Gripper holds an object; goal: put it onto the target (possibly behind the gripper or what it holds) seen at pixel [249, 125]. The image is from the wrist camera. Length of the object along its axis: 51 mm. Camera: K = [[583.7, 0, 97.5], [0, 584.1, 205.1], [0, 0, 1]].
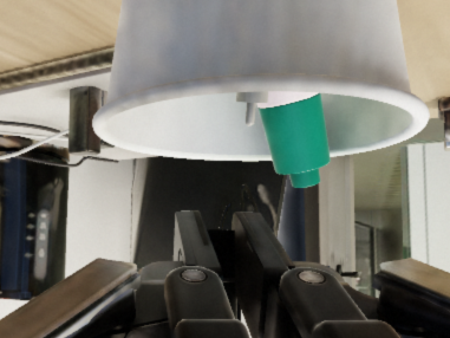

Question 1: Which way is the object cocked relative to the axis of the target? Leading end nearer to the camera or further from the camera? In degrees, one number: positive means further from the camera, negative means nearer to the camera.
0
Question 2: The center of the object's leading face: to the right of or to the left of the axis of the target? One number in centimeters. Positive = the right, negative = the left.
-0.98
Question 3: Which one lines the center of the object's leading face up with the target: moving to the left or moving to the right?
Right
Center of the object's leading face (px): (214, 230)
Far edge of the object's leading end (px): (215, 231)
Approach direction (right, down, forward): [0.02, -1.00, 0.09]
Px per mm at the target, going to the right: 3.6
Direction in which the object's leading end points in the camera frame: [0.01, -1.00, 0.10]
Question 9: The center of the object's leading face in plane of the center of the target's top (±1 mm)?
No
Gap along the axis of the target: 3.08 cm
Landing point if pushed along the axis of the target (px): (215, 123)
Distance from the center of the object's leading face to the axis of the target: 1.03 cm
